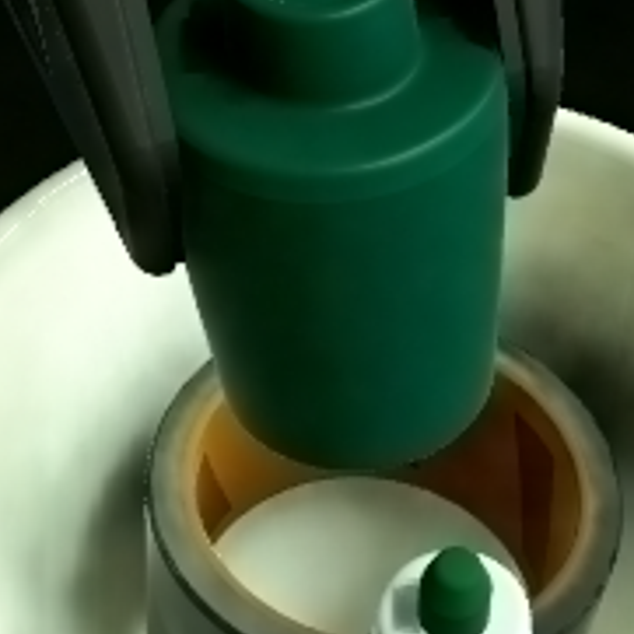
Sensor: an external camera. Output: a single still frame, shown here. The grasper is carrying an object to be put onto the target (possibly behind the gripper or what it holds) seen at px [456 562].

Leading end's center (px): (358,370)
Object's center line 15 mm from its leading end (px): (343,188)
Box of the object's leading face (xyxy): [220, 272, 495, 477]
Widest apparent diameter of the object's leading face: 275 px
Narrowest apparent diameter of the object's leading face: 203 px
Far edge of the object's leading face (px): (357,272)
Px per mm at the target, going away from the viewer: 11.8
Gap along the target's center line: 17.8 mm
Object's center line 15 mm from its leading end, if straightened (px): (346,191)
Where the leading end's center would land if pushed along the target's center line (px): (369,540)
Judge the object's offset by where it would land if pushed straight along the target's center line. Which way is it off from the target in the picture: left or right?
Left
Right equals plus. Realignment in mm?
5.9 mm
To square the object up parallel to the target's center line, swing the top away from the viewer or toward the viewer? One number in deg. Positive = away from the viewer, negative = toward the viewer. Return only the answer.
-1
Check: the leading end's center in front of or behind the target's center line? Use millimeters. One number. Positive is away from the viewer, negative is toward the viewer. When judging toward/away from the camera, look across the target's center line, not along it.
2.2
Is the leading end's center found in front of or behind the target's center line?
Behind
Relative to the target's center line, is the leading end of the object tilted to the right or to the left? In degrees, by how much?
1° right
